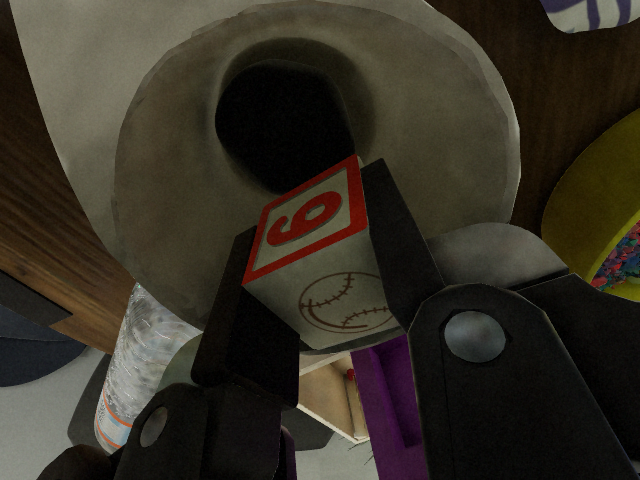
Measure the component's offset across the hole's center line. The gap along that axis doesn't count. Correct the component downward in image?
Yes

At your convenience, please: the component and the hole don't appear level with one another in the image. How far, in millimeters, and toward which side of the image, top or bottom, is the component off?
Toward the top, 8.2 mm

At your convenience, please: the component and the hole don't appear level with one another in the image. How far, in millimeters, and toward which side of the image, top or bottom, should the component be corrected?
Toward the bottom, 8.2 mm

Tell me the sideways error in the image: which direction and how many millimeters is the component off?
Left, 3.4 mm

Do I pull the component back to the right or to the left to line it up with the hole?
right

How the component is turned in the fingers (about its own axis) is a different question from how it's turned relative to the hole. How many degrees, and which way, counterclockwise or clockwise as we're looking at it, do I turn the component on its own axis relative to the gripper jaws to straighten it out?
2 degrees counterclockwise

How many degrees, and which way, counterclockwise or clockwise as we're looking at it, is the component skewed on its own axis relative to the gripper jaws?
2 degrees clockwise

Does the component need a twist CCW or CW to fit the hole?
It needs a 10° twist CCW.

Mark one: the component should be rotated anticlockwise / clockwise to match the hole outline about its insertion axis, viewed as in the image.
anticlockwise

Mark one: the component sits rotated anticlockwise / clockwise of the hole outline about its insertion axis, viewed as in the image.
clockwise
